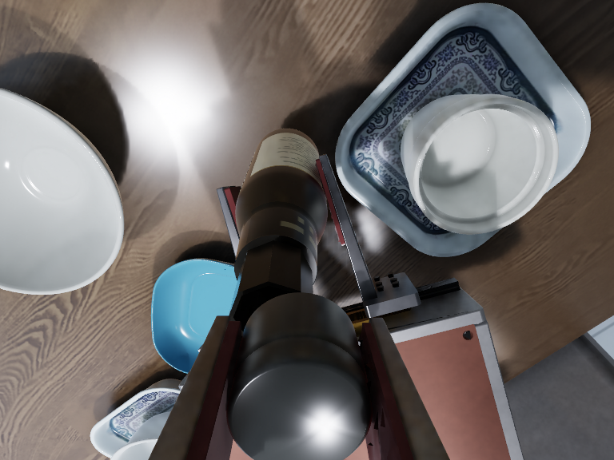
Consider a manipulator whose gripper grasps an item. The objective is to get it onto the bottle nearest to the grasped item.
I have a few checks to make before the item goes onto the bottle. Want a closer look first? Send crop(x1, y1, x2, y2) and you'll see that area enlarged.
crop(190, 210, 440, 460)
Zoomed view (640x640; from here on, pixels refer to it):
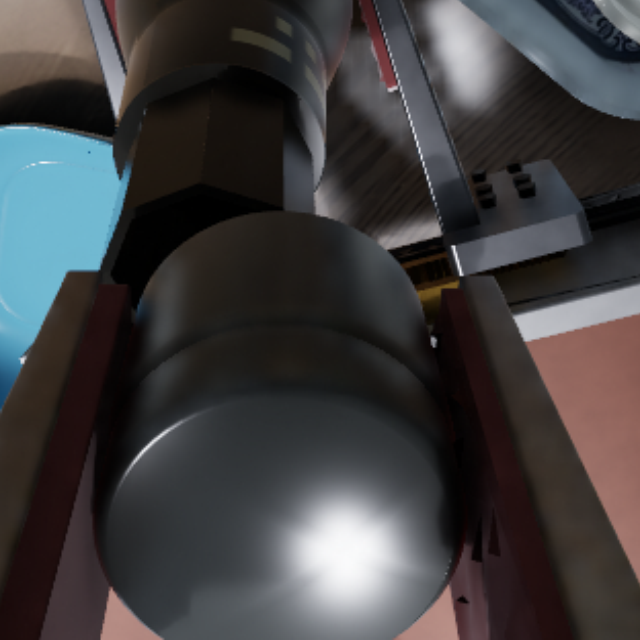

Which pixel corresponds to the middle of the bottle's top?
(207, 272)

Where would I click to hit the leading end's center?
(280, 343)

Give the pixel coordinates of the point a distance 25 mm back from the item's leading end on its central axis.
(280, 524)

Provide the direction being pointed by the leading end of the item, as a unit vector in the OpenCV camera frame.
[-0.02, -0.29, 0.96]

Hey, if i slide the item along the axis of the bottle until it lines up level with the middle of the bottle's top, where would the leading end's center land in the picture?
(280, 269)

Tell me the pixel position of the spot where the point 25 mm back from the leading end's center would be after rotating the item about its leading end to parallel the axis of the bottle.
(279, 565)

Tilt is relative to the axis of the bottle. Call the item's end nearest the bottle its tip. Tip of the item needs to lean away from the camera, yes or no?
No

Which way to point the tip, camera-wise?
Toward the camera.

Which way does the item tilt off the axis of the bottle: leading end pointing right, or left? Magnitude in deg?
right, 0.4°
